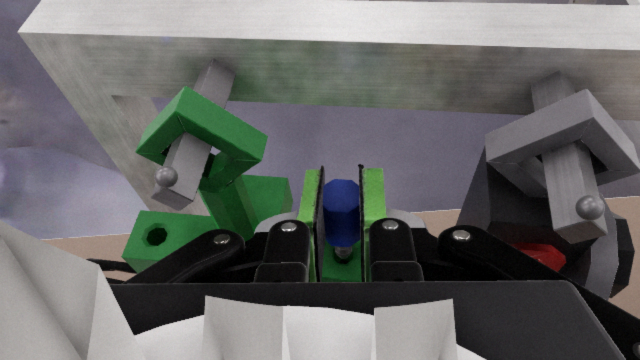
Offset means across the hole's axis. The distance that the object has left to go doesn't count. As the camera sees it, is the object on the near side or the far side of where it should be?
the near side
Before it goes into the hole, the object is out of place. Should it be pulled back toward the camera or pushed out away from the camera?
Pushed out
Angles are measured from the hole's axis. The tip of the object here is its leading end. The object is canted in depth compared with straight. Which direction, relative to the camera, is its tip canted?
Toward the camera
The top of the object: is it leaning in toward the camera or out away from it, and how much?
Out away from the camera, 9 degrees
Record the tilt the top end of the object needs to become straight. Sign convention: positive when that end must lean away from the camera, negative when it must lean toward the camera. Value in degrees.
-9°
